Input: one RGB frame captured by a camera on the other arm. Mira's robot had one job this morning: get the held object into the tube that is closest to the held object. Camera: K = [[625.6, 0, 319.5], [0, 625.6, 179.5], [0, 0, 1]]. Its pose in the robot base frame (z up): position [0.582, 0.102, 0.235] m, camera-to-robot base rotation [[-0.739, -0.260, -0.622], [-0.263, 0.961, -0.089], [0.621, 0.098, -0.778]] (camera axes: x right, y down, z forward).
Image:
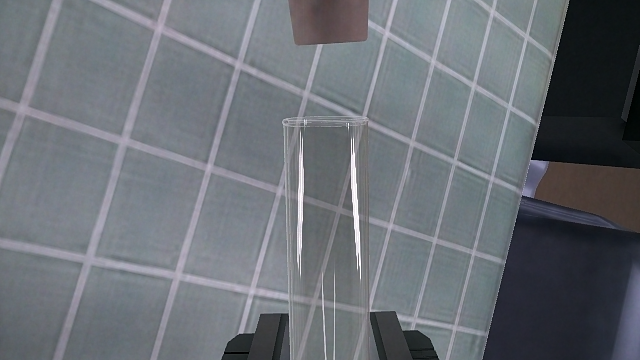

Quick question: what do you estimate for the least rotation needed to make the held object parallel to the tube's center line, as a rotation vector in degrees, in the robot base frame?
[2, 1, -4]
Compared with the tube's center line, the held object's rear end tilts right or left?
Left
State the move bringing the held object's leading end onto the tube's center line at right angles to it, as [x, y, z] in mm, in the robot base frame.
[-2.6, -1.0, -5.8]
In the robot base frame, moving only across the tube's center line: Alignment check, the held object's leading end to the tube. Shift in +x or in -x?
-x
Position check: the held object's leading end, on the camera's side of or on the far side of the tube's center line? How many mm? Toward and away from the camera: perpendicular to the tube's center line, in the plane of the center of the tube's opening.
Can't tell exactly from this view: probably between 18.0 mm to the camera's side and 0.0 mm. A closer look or another angle would help.
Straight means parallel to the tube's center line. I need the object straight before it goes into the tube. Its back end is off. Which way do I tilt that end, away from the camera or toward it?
Away from the camera.
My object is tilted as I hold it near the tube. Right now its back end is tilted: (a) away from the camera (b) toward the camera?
b
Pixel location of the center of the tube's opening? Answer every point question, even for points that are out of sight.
[325, 118]
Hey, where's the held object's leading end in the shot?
[331, 43]
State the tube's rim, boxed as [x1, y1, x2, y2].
[288, 116, 362, 120]
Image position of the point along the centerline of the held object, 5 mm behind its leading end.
[329, 19]
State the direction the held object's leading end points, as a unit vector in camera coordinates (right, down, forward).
[0.06, 0.97, 0.22]
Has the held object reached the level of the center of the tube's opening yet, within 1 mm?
No
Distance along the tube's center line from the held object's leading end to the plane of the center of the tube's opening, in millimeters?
16.1 mm
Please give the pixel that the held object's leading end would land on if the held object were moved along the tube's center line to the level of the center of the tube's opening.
[332, 119]
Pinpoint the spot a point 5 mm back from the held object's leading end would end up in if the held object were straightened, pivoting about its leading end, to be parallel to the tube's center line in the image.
[330, 19]
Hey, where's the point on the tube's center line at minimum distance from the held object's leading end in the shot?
[324, 45]
